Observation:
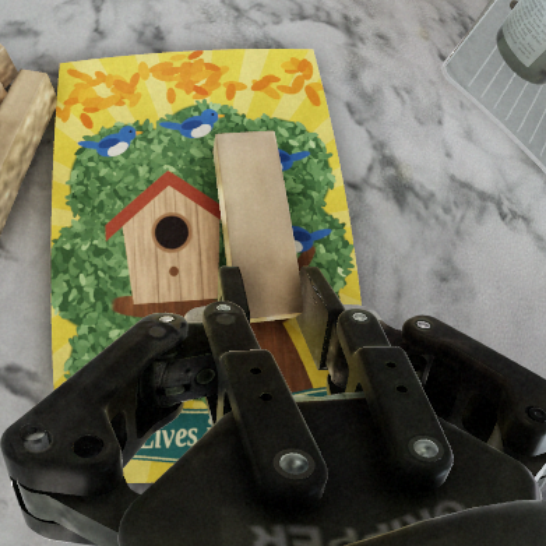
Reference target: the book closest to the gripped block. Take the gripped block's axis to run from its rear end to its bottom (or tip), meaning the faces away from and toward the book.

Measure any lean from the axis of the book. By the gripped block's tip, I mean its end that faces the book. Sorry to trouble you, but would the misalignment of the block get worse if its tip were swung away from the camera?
No
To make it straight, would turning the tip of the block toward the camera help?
No
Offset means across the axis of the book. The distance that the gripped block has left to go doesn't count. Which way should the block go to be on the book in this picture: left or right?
left
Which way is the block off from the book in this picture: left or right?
right
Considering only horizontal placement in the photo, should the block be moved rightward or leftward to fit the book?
It should be moved leftward.
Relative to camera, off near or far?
Far
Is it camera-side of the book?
No.
